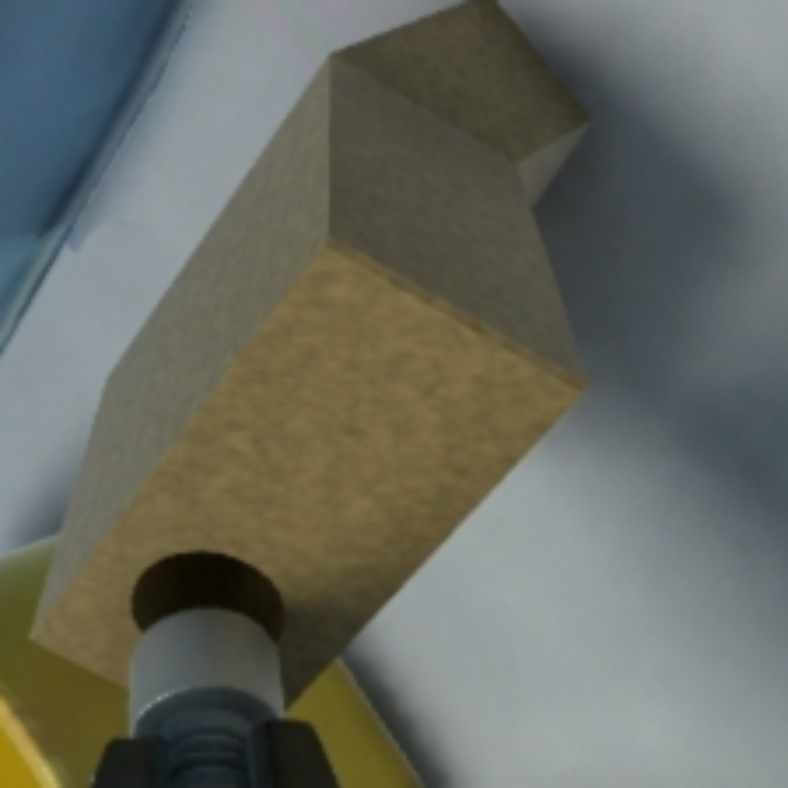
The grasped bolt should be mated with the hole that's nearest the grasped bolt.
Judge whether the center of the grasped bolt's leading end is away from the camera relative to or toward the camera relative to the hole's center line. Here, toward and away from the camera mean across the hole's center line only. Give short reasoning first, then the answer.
Leading end at (203, 657), hole at (207, 610)
Gap along the axis ≈ 2.3 mm
Pushed straight in, it lands at (206, 635)
Its miss has a component of 24.8 px away from the camera
Scale that way ≈ 8.21 px/mm
Offset = 24.8 / 8.21 = 3.0 mm
Final answer: Away

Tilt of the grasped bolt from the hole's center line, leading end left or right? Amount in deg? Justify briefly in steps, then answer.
Leading end at (203, 657)
10 mm back along its center line: (208, 765)
If it were straight, that would be at (190, 764)
The difference has a component of 18.1 px right
At about 12.56 px/mm, that's 18.1 / 12.56 = 1.4 mm
Its rear end leans asin(1.4 / 10) = 8° that way, so its leading end points left
Final answer: Left, 8°

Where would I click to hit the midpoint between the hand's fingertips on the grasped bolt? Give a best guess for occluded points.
(209, 778)

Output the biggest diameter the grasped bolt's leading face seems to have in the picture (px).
147 px

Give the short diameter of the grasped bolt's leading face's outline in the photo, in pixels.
105 px

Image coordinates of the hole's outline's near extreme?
(215, 551)

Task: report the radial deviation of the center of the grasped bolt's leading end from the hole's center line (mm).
3.0 mm
